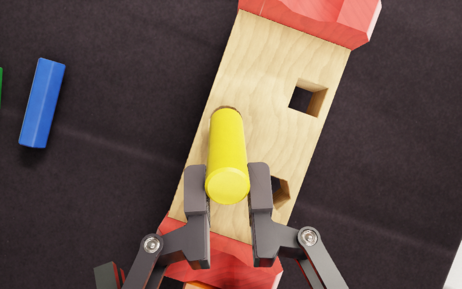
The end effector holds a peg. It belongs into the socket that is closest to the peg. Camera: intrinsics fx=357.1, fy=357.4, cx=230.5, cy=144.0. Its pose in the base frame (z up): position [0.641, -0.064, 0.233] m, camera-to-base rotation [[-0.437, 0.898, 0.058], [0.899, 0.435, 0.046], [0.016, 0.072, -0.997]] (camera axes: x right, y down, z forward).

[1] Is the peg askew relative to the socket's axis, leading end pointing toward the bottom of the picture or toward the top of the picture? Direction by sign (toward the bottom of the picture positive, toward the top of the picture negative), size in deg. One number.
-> -24
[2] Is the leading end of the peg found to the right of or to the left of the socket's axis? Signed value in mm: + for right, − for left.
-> 0
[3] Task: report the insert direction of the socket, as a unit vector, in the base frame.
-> [0.00, 0.00, -1.00]
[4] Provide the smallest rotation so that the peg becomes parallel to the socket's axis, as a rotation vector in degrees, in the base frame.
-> [11, -21, 0]
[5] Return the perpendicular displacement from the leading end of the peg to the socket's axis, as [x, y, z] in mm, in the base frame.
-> [0.2, -0.2, 0.0]
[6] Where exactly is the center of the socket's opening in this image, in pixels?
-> (225, 122)
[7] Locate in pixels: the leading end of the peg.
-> (226, 122)
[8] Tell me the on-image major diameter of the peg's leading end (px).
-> 33
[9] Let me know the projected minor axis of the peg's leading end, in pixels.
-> 30
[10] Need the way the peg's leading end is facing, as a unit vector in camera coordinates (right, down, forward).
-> [-0.02, -0.47, 0.88]
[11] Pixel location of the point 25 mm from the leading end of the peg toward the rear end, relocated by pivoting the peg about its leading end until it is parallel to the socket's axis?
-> (226, 123)
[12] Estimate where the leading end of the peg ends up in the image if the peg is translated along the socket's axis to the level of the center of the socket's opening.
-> (226, 122)
